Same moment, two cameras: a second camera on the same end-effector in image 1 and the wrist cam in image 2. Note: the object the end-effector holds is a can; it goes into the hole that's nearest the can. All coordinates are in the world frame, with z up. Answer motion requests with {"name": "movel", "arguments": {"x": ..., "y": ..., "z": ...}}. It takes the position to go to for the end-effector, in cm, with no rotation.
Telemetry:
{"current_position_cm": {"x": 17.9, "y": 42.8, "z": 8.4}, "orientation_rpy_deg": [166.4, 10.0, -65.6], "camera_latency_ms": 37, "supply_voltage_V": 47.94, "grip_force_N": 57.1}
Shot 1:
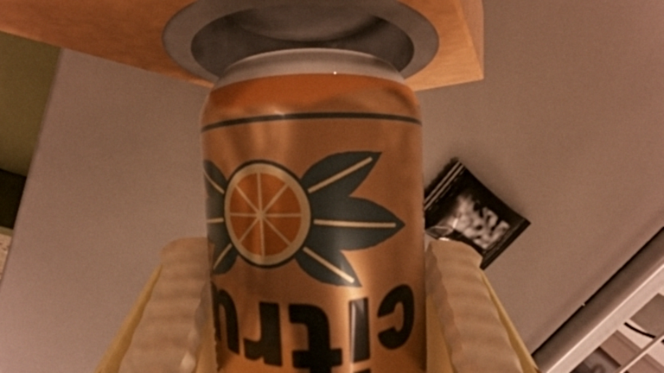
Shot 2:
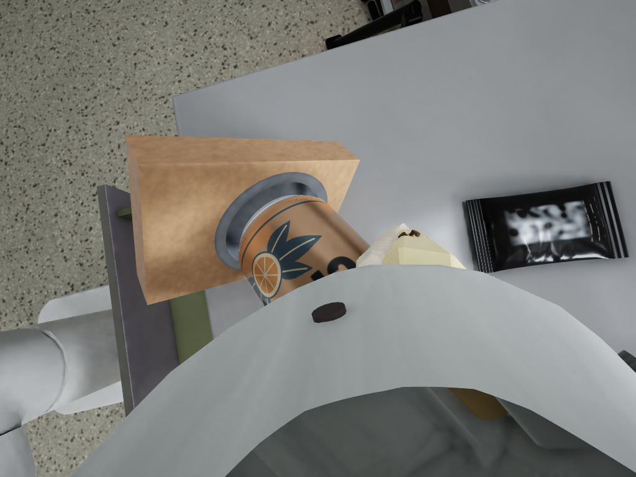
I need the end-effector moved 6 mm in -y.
{"name": "movel", "arguments": {"x": 17.9, "y": 42.2, "z": 8.4}}
